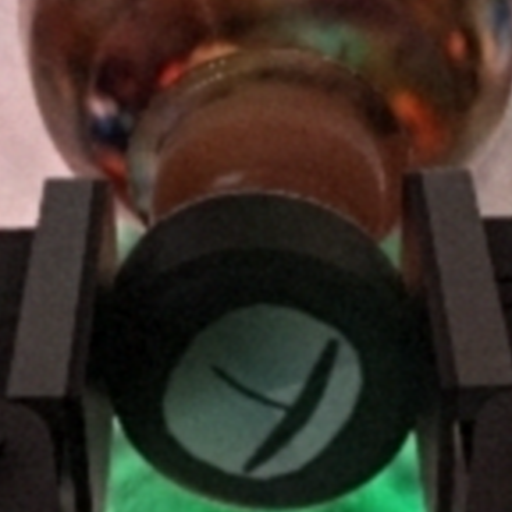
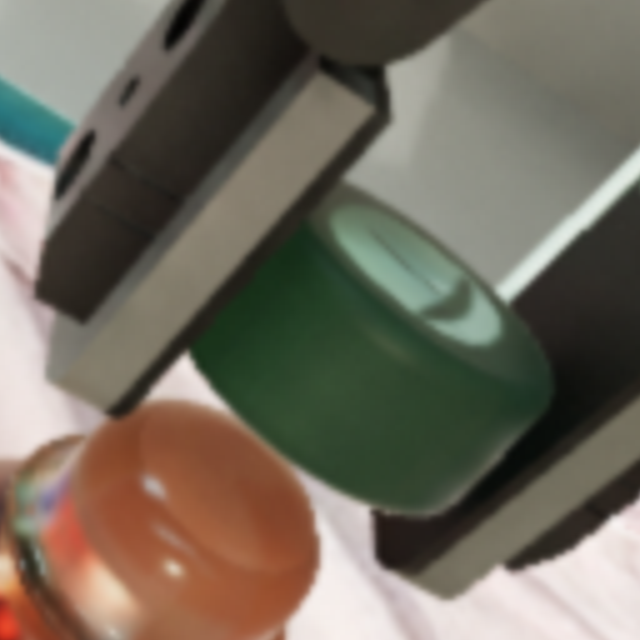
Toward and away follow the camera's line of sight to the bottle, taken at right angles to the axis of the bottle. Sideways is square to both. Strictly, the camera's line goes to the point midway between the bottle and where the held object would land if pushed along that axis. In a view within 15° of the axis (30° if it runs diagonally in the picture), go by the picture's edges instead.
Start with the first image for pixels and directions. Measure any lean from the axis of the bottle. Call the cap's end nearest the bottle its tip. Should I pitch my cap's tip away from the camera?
No.
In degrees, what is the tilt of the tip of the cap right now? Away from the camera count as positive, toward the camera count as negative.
+8°
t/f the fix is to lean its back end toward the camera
false
